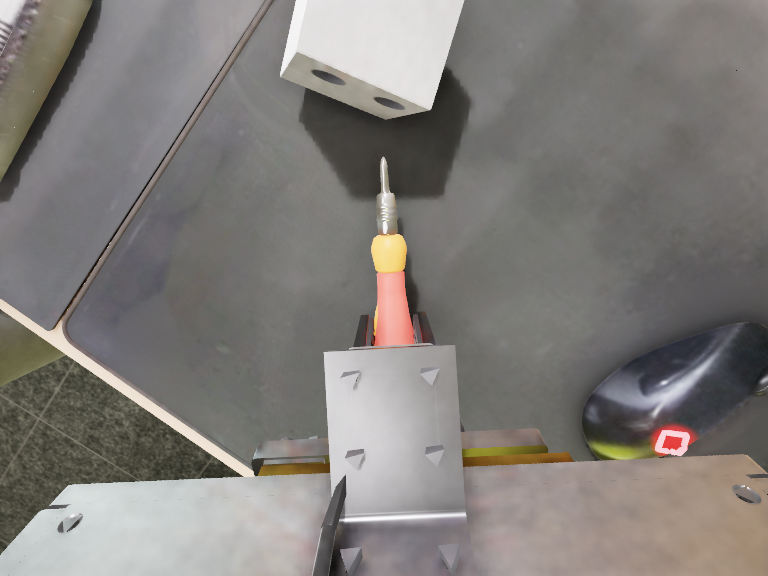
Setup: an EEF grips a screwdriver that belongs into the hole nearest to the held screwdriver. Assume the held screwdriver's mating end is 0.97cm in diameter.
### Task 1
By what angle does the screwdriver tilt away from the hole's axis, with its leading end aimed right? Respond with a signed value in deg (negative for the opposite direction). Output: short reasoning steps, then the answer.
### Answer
Leading end at (383, 156)
50 mm back along its center line: (390, 266)
If it were straight, that would be at (353, 262)
The difference has a component of 36.3 px right
At about 2.09 px/mm, that's 36.3 / 2.09 = 17.4 mm
Its rear end leans asin(17.4 / 50) = 20° that way, so its leading end points left
Final answer: -20

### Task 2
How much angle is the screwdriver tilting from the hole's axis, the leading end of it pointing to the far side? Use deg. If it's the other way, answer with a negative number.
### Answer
2

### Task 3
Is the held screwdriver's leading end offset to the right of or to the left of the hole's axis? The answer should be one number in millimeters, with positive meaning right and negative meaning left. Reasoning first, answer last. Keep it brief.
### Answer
Leading end at (383, 156), hole at (389, 103)
Gap along the axis ≈ 22.1 mm
Pushed straight in, it lands at (397, 106)
Its miss has a component of 8.9 px right
Scale that way ≈ 2.3 px/mm
Offset = 8.9 / 2.3 = 3.9 mm
Final answer: 3.9
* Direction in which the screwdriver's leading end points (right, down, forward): [-0.07, -0.98, -0.21]
